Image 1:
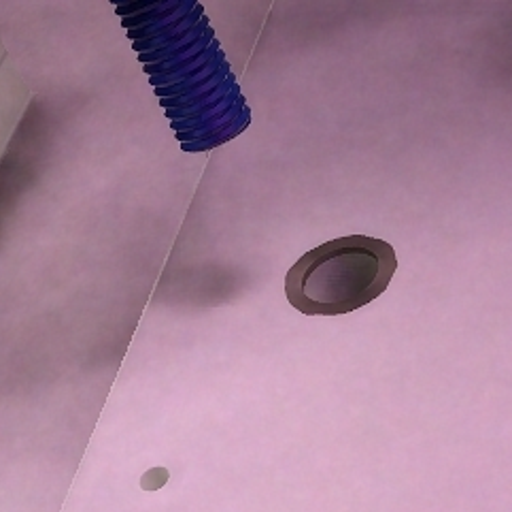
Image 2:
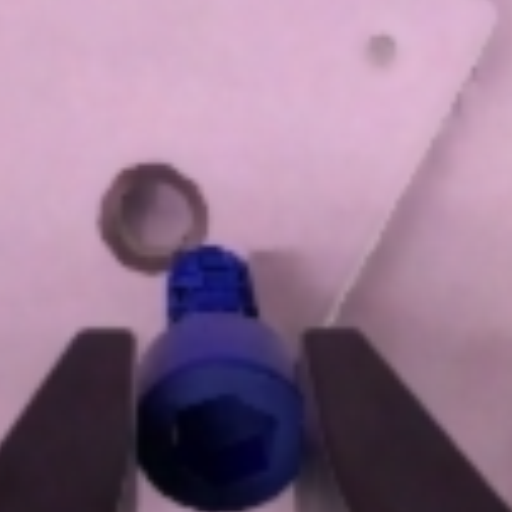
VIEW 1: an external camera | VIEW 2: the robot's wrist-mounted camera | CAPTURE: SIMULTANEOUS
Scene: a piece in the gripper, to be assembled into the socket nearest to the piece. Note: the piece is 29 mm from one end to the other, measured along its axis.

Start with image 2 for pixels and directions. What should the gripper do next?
Tilt the piece's rear end 13 degrees up in the image, pivoting on its leading end. Shift the piece 6.2 mm left and 3.9 mm up in the image. Then slide it straight in.

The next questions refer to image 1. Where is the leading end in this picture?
(217, 134)

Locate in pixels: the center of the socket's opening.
(339, 274)

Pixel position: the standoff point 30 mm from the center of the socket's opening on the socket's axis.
(249, 51)

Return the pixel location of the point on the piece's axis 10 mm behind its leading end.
(179, 47)

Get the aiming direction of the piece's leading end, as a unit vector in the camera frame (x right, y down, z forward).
[0.42, 0.77, 0.48]

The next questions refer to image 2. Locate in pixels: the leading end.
(209, 284)

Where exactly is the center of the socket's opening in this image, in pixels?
(153, 220)

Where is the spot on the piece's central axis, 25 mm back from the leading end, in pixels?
(215, 416)

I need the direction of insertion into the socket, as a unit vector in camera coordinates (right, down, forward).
[-0.01, -0.19, 0.98]

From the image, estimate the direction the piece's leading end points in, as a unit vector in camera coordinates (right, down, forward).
[-0.02, -0.41, 0.91]

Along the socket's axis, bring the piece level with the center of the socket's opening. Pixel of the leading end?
(207, 254)

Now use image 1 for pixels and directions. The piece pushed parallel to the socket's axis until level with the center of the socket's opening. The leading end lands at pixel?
(280, 276)
